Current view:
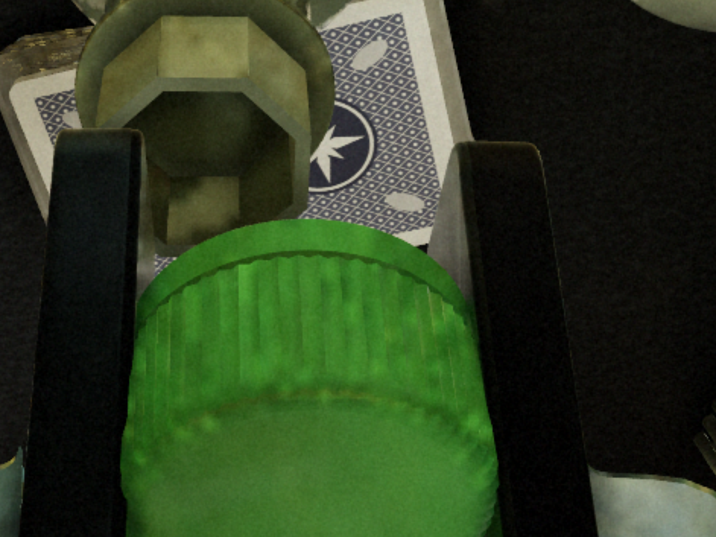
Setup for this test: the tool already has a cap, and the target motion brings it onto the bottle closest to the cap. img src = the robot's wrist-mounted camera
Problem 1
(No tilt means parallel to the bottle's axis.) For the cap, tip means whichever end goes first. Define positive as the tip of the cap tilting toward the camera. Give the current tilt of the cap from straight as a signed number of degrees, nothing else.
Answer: 6.6

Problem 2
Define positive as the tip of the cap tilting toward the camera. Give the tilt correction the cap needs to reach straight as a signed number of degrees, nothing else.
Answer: -6.6

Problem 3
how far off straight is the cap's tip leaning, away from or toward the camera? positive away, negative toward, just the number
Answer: -6.6°

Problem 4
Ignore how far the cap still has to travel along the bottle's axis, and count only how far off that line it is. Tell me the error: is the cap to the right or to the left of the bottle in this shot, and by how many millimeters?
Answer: To the right, 8.0 millimeters

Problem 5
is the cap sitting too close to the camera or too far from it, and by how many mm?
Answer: too close to the camera, 1.7 mm

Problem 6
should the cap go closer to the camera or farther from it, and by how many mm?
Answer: farther from the camera, 1.7 mm
